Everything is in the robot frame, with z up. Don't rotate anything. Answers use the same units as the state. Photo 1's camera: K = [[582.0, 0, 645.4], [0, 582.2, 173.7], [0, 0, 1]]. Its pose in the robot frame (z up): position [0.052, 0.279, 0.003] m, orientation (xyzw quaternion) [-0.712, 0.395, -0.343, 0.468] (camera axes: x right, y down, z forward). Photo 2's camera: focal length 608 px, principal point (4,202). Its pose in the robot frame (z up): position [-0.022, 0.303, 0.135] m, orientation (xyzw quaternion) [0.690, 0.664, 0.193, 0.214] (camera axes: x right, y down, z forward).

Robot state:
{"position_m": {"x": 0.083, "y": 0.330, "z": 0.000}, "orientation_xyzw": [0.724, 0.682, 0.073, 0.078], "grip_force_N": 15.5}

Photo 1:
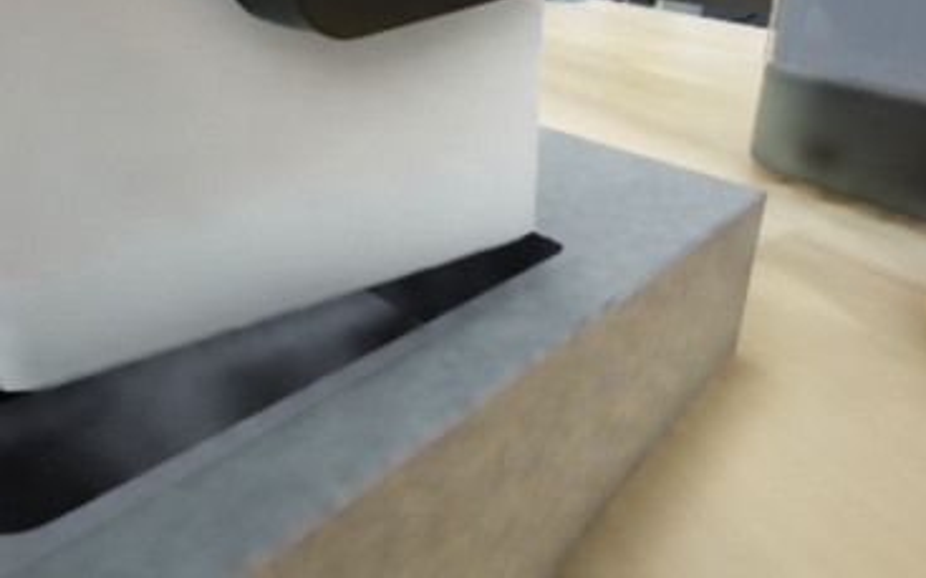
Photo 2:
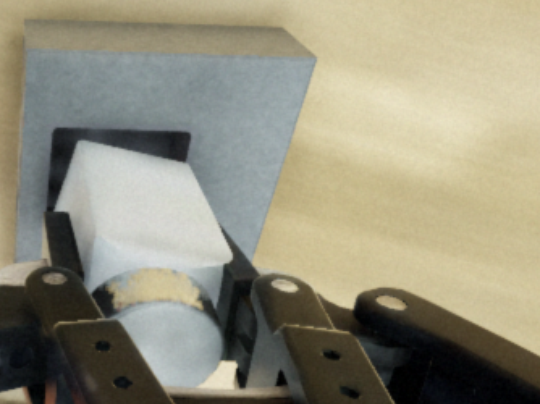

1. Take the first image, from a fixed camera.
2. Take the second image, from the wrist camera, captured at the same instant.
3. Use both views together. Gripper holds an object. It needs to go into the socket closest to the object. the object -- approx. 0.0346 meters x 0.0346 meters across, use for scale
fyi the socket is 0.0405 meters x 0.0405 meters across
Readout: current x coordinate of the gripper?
0.083
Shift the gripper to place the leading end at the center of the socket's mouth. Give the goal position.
{"x": 0.081, "y": 0.330, "z": -0.002}
